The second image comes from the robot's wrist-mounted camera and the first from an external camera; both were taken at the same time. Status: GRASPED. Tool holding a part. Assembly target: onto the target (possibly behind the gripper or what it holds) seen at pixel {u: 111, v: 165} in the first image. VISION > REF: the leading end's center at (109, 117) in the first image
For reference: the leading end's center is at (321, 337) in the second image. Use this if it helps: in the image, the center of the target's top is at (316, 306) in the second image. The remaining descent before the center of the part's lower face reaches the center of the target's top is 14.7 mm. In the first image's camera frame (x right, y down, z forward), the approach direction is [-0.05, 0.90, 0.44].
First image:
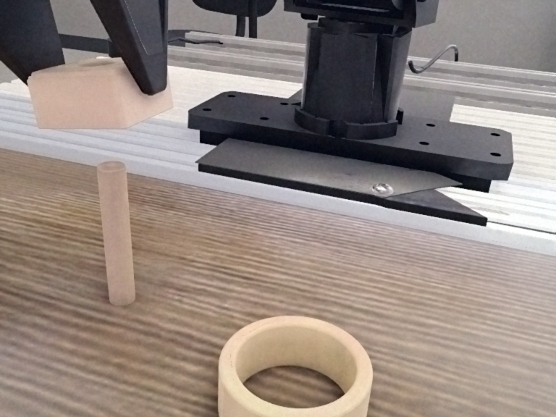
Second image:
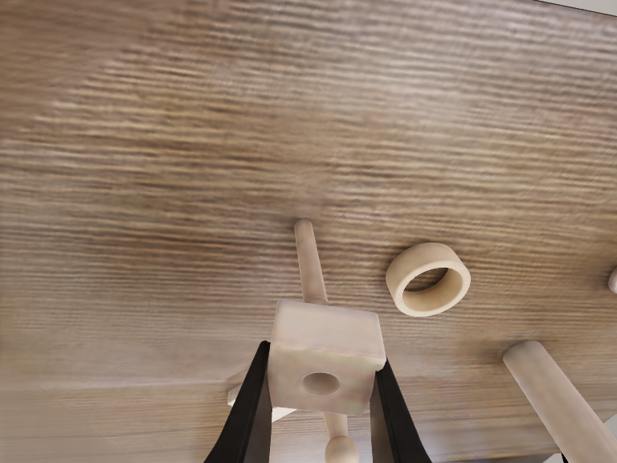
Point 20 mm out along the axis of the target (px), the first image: (106, 101)
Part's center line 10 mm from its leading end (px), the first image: (102, 83)
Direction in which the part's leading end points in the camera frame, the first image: [0.08, 0.93, 0.37]
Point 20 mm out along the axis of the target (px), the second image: (325, 356)
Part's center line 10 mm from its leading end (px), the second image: (321, 366)
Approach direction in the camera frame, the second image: [-0.11, -0.57, 0.81]
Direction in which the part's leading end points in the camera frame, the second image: [0.04, -0.54, 0.84]
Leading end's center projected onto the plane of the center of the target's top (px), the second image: (315, 302)
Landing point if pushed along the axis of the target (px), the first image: (112, 163)
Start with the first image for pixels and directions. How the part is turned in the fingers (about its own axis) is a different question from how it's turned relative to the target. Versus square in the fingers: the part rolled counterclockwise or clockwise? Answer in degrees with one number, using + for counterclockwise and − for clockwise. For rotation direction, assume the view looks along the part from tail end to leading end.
-10
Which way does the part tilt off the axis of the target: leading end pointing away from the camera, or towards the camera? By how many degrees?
6° towards
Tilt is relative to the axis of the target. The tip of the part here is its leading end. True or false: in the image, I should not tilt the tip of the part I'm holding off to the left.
False
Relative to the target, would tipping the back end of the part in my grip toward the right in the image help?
Yes
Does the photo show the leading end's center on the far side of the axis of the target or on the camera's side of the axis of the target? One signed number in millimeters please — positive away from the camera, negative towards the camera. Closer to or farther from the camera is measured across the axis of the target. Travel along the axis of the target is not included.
2
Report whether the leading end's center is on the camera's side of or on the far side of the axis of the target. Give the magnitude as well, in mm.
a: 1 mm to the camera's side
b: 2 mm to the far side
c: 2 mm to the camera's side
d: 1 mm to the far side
b
